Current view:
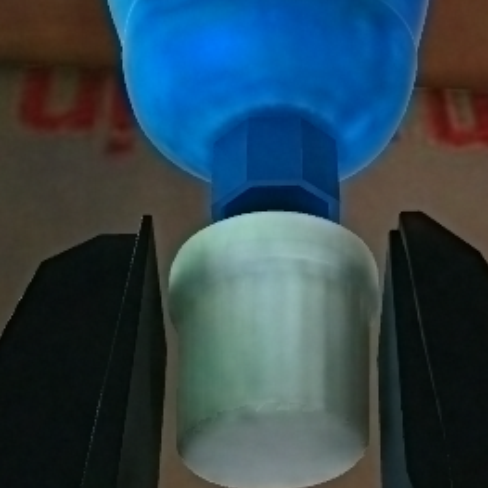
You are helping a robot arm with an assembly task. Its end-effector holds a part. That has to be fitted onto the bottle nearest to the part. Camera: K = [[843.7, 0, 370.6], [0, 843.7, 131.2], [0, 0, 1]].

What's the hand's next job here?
Tilt the part's tail end 3 degrees away from the camera, pivoting on its leading end. Shift the part 12.5 mm away from the camera. Then slide it straight on.

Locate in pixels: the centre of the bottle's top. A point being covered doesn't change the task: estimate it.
x=276, y=219

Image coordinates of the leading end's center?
x=275, y=272

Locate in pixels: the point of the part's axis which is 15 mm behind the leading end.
x=274, y=379

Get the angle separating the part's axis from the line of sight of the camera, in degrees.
54

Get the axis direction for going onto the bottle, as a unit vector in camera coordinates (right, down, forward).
[-0.08, -0.73, 0.68]

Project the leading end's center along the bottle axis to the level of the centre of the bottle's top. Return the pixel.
x=274, y=166
